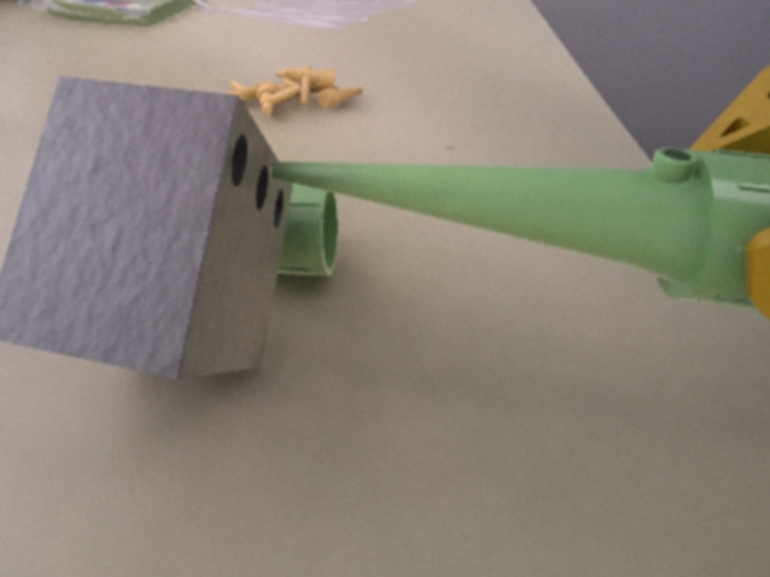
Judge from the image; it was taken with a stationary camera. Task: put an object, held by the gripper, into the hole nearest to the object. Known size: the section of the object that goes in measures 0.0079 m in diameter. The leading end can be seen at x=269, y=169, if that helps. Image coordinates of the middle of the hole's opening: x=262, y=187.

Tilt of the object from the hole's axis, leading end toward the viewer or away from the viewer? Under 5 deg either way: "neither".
neither
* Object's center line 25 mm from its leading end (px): x=380, y=184
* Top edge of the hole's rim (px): x=265, y=165
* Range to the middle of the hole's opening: 14.5 cm
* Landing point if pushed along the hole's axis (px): x=263, y=168
